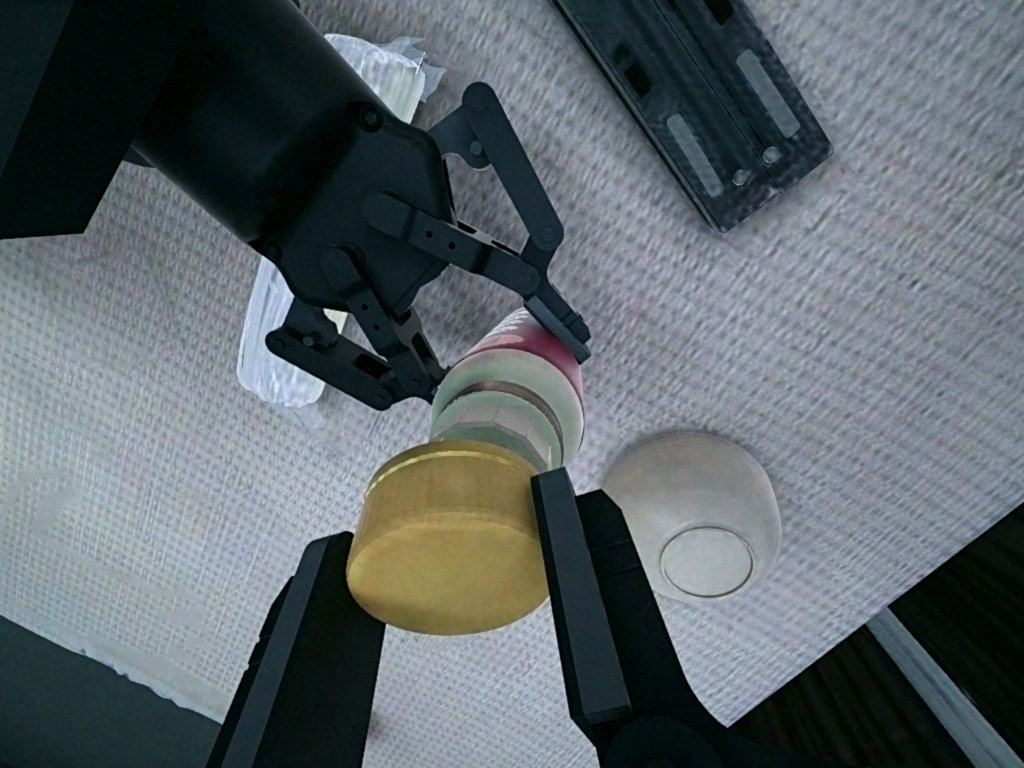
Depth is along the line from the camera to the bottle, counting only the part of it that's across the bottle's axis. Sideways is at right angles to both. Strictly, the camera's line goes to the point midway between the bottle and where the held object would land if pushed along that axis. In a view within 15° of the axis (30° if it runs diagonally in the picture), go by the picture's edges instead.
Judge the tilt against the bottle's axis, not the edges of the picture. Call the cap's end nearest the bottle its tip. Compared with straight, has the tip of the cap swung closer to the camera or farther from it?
closer
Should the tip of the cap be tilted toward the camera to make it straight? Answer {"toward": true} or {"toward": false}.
{"toward": false}
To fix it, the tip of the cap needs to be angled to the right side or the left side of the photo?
It needs to be angled to the right side.
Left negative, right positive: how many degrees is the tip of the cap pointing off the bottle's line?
-16°
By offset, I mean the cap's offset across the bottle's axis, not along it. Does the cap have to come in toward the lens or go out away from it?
out
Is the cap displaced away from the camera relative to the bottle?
No
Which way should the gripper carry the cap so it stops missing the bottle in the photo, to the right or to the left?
It should carry it to the right.
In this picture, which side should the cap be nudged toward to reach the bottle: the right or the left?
It should be nudged toward the right.
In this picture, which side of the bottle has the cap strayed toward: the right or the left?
It has strayed toward the left.
